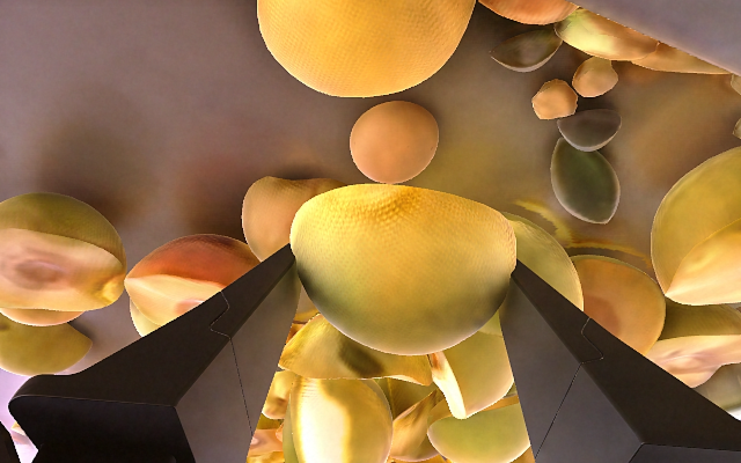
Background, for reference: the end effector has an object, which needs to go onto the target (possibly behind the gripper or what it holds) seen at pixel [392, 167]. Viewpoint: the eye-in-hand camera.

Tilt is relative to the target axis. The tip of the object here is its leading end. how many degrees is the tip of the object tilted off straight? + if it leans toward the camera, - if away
+4°
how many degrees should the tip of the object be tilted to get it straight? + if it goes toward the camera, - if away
-4°
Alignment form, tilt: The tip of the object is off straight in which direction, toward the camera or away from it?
The tip is off straight by 4° toward the camera.
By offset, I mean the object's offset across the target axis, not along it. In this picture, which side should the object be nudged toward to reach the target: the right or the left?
It should be nudged toward the left.
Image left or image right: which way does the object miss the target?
Image right
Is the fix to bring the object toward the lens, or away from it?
Away from the lens, 3 mm.
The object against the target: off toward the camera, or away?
toward the camera
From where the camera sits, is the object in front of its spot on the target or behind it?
in front
